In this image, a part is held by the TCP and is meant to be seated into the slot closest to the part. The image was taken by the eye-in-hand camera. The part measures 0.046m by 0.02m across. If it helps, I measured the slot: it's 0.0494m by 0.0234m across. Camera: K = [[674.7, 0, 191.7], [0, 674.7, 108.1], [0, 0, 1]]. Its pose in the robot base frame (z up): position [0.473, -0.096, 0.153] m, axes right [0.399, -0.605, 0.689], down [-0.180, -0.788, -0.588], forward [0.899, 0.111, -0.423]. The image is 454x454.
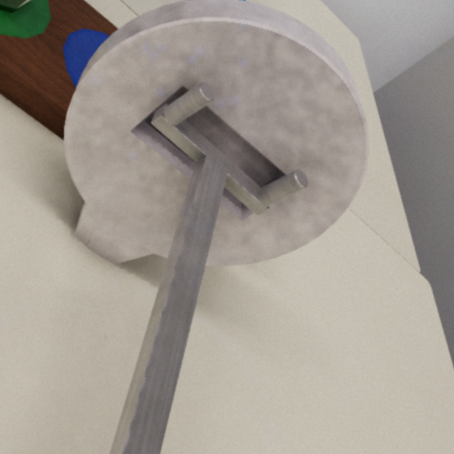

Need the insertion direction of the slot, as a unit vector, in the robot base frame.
[0.88, 0.47, 0.00]

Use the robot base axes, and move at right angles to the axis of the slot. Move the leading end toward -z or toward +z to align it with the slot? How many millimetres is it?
-z, 10.6 mm

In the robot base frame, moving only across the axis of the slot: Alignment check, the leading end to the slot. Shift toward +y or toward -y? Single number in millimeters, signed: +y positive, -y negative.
-2.1

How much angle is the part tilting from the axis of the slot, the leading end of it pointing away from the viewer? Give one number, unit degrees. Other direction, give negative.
-8

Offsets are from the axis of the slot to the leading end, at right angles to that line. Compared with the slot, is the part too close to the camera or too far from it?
Too close

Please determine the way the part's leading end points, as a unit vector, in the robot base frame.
[0.87, 0.45, 0.19]

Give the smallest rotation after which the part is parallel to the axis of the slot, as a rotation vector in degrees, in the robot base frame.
[-5, 10, 1]

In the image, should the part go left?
Yes

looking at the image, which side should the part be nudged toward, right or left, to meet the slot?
left

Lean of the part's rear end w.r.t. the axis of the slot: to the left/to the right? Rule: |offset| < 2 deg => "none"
Left

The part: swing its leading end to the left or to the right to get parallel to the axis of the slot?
Left

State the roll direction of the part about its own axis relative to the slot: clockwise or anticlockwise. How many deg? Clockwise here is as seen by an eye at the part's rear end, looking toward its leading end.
Clockwise, 1 deg

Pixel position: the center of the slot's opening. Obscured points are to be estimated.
(214, 157)

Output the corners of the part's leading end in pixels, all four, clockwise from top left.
(155, 110), (202, 77), (309, 177), (259, 202)

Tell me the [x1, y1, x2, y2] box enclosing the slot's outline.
[130, 85, 295, 221]

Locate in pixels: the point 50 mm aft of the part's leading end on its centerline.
(199, 282)

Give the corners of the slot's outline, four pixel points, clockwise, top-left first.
(130, 131), (182, 85), (295, 183), (241, 221)

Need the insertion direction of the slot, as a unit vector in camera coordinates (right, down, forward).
[0.06, -0.53, 0.84]

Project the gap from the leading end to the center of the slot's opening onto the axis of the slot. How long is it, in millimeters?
5.6 mm

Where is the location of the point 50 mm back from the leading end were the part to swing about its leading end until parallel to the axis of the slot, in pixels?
(230, 267)

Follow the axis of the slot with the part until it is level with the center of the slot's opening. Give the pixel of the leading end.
(233, 133)

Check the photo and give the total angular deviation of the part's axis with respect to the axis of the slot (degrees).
11 deg
